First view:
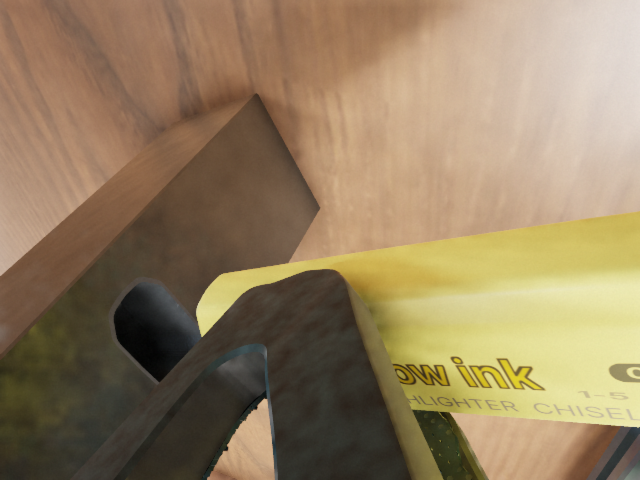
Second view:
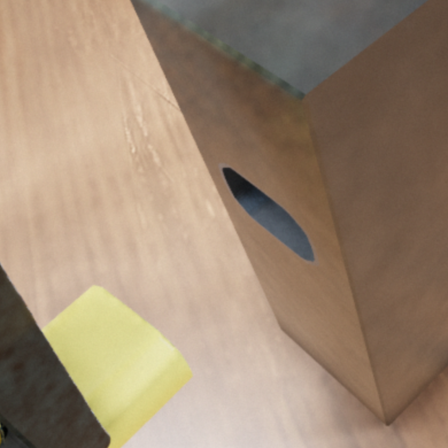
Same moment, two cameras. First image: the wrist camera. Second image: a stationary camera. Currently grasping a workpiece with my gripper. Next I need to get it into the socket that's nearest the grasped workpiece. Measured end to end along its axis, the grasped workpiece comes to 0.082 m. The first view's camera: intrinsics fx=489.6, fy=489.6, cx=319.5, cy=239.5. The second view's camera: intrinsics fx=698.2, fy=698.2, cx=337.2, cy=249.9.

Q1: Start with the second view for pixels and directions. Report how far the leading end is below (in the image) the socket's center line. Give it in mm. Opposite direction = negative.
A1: +1.7

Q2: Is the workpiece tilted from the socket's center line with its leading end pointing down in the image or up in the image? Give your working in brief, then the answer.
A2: Leading end at (143, 329)
10 mm back along its center line: (97, 371)
If it were straight, that would be at (95, 369)
The difference has a component of 3.0 px down in the image
At about 6.05 px/mm, that's 3.0 / 6.05 = 0.5 mm
Its back end leans asin(0.5 / 10) = 3° that way, so its leading end points up in the image
Answer: up

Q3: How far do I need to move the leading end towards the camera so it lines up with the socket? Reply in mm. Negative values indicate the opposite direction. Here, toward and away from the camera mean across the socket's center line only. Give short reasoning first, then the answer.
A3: The second view: leading end at (143, 329), socket at (267, 214)
The first view: leading end at (250, 336), socket at (163, 336)
Let g be the gap along the axis, d the offset away from the second view's camera, and s the offset downward in the second view
s ≈ 1.7 mm
In the second view it looks 29.0 mm out along the axis: 0.96 g + 0.27 d = 29.0
In the first view it looks 14.3 mm out along the axis: 0.62 g + 0.76 d - 0.17 s = 14.3
Solving: g = 32.2 mm, d = -7.1 mm
Answer: -7.1

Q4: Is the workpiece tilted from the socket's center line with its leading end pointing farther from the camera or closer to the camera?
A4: farther
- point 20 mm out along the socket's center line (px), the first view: (229, 336)
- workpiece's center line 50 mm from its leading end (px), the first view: (557, 327)
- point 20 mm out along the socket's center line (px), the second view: (187, 280)
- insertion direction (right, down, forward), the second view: [0.71, -0.63, 0.31]
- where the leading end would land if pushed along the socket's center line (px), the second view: (280, 214)
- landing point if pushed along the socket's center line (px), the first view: (135, 336)

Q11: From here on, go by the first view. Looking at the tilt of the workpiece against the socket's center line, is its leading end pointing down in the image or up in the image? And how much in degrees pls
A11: down, 1 deg

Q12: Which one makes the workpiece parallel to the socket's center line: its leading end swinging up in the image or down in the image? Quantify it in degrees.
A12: up, 1 deg
